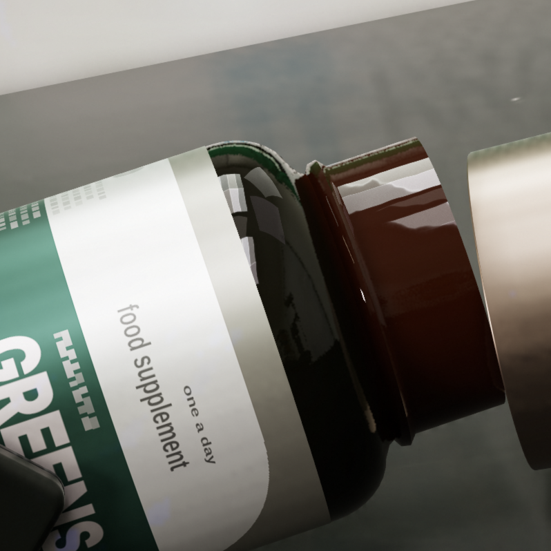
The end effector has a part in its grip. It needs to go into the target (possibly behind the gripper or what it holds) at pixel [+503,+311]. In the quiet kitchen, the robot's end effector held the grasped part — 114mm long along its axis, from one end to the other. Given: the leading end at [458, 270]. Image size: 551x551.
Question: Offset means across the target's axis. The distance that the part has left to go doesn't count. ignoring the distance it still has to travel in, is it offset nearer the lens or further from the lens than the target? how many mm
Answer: nearer the lens, 3.5 mm
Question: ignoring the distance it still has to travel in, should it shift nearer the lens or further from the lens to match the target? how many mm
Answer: further from the lens, 3.5 mm
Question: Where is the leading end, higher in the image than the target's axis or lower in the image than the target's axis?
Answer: higher
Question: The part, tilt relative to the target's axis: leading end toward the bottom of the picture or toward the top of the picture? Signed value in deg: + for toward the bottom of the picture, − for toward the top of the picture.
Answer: -7
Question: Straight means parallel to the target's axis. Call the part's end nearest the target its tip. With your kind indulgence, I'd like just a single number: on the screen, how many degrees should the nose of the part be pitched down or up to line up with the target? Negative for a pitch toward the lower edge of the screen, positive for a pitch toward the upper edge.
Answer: -7°
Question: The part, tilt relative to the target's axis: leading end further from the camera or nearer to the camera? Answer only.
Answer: further
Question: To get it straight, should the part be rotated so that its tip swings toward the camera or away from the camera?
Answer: Toward the camera
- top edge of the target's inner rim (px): [471, 154]
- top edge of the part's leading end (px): [413, 137]
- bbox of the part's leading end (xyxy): [412, 137, 505, 403]
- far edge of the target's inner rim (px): [516, 307]
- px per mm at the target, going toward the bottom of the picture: 6.2
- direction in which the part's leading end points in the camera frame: [0.94, -0.32, 0.08]
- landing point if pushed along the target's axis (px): [491, 263]
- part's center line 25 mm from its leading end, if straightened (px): [308, 301]
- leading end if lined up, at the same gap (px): [470, 317]
